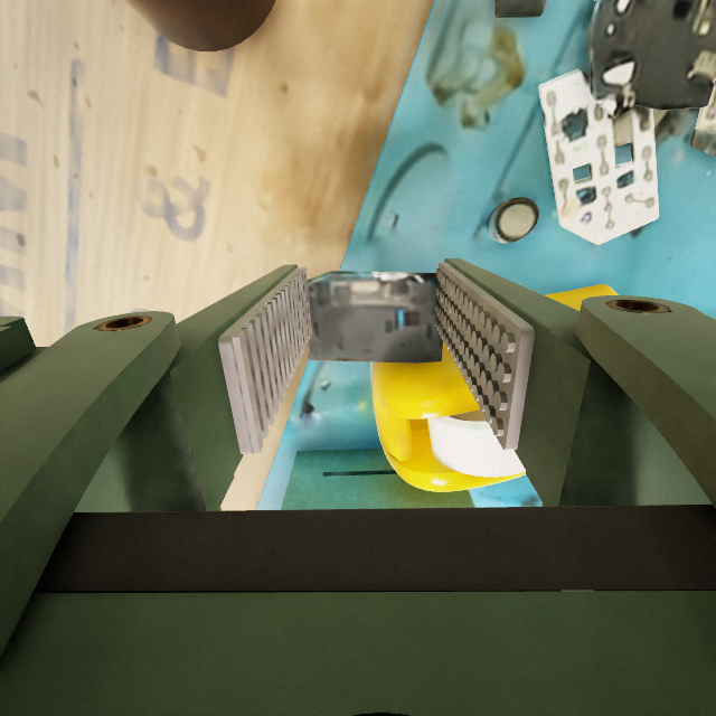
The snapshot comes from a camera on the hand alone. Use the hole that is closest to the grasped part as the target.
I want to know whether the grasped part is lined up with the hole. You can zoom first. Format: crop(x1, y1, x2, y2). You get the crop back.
crop(260, 240, 600, 580)
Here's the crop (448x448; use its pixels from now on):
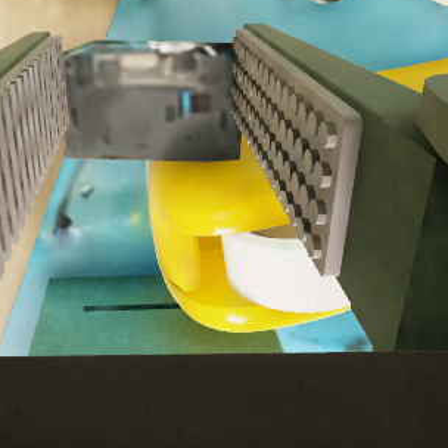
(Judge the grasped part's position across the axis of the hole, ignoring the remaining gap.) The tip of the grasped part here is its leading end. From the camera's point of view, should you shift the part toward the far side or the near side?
The far side
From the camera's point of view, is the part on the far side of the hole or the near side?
The near side
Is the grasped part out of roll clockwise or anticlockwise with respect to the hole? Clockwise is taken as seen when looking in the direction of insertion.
Clockwise
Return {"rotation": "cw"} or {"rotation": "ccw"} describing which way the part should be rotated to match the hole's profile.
{"rotation": "ccw"}
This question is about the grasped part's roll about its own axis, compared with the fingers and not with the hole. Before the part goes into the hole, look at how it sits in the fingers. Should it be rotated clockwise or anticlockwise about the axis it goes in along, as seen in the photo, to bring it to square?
It should be rotated anticlockwise.
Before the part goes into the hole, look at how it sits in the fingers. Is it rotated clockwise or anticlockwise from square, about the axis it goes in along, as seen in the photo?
It's rotated clockwise from square.
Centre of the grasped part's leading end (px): (150, 159)
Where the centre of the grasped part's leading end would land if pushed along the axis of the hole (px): (155, 331)
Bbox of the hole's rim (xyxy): [82, 302, 226, 311]
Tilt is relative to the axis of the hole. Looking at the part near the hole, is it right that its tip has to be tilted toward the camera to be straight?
Yes
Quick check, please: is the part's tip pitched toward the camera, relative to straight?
No
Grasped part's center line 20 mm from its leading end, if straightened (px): (147, 87)
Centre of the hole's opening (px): (154, 306)
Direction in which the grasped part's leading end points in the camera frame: [0.05, 0.86, 0.51]
